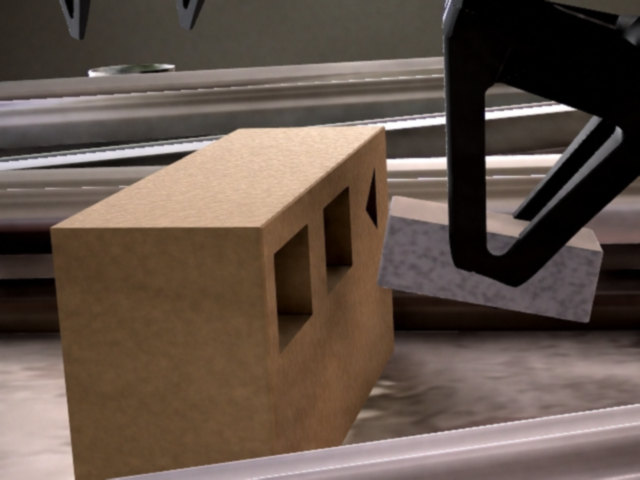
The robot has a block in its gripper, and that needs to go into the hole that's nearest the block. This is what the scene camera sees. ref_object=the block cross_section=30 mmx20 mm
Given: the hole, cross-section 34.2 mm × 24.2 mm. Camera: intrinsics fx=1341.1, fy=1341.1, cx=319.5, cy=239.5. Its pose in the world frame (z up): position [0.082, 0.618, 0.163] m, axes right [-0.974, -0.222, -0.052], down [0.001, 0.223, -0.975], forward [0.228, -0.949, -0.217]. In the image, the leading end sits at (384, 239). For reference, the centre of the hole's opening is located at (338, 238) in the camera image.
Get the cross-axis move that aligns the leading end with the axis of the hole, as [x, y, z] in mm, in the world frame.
[0.0, 0.0, 0.2]
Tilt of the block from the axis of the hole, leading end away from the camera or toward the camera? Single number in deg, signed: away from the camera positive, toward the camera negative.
-10
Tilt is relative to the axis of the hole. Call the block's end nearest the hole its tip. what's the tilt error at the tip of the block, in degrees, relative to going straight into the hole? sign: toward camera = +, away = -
+10°
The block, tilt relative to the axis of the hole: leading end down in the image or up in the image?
Up
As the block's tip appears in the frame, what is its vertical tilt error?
Tip tilted up
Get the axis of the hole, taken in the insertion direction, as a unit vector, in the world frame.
[1.00, 0.00, 0.00]
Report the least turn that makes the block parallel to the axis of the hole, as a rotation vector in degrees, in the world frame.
[0, 12, -7]
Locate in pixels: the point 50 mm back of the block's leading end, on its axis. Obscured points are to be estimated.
(562, 269)
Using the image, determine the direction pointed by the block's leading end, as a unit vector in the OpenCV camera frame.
[-0.98, -0.17, 0.06]
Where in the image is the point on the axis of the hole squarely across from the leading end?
(384, 238)
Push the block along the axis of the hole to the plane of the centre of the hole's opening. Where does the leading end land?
(338, 239)
